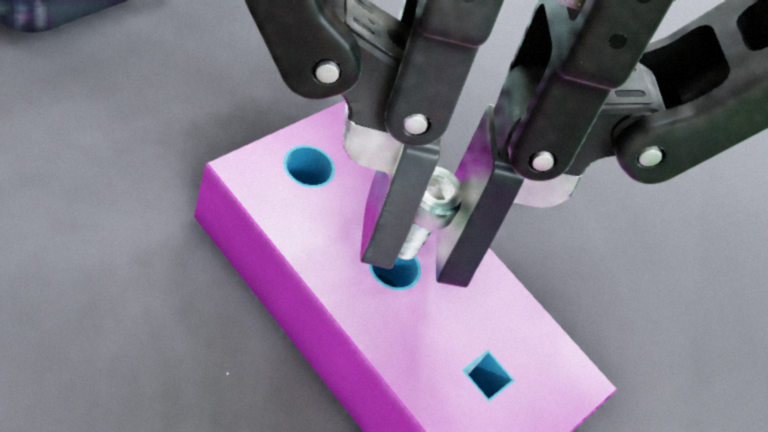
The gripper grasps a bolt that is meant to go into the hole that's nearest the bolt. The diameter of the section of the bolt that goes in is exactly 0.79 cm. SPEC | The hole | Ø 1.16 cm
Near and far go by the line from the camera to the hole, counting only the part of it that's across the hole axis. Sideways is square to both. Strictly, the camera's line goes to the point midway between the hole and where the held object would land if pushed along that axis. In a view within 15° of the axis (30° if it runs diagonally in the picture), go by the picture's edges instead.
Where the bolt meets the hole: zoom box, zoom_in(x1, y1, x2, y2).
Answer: zoom_in(290, 160, 470, 340)
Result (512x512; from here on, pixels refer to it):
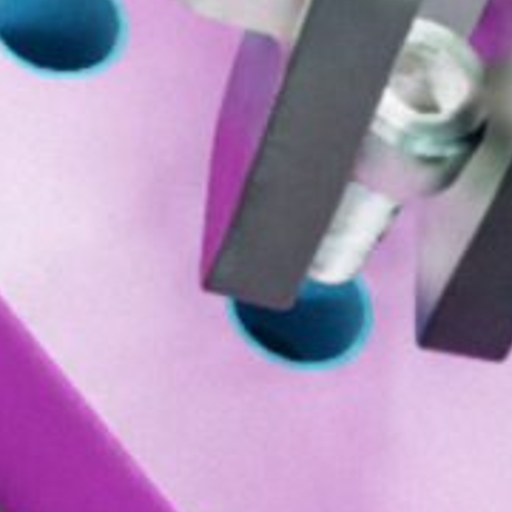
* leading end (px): (323, 241)
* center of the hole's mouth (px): (298, 301)
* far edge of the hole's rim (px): (327, 254)
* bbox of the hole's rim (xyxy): [231, 242, 364, 363]
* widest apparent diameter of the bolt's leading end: 96 px
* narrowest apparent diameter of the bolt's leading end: 75 px
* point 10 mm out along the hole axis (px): (336, 239)
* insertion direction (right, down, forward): [-0.29, 0.55, 0.78]
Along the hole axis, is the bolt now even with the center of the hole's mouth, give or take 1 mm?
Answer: no
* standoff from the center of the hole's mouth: 5 mm
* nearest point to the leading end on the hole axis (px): (318, 268)
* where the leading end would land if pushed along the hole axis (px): (302, 275)
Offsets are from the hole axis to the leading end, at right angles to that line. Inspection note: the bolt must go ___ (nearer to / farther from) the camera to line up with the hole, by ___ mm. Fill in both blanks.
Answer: Nearer to, 3 mm
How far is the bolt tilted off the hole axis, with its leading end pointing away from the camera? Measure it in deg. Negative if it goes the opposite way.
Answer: -1
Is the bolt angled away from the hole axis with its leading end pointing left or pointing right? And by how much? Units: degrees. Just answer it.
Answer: left, 1°
